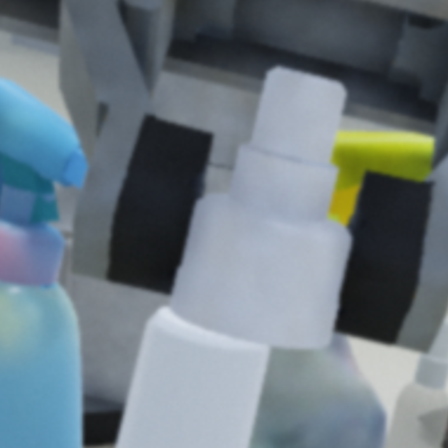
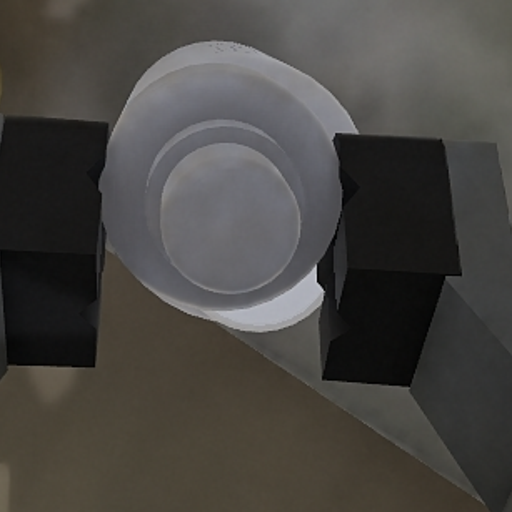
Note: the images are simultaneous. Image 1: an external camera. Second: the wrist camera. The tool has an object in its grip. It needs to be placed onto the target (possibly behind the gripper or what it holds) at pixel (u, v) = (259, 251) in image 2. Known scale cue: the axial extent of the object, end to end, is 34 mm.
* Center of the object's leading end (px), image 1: (250, 323)
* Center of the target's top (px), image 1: (212, 322)
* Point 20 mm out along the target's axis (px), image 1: (244, 183)
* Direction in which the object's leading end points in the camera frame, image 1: [-0.24, 0.96, 0.14]
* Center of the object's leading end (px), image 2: (214, 172)
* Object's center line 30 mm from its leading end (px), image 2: (228, 218)
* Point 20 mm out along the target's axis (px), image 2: (274, 291)
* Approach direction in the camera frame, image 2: [0.01, -0.06, 1.00]
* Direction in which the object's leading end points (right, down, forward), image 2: [0.01, -0.07, 1.00]
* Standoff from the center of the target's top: 2.7 mm
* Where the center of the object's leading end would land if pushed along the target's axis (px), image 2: (213, 169)
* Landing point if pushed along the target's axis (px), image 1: (245, 343)

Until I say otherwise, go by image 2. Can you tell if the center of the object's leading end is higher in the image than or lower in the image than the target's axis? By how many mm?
Higher, 8.5 mm

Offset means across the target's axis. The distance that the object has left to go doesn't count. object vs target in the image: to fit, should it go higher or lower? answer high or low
low

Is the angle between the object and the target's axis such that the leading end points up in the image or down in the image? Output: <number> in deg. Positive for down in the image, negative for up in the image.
0

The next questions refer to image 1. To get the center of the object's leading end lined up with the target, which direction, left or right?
Left
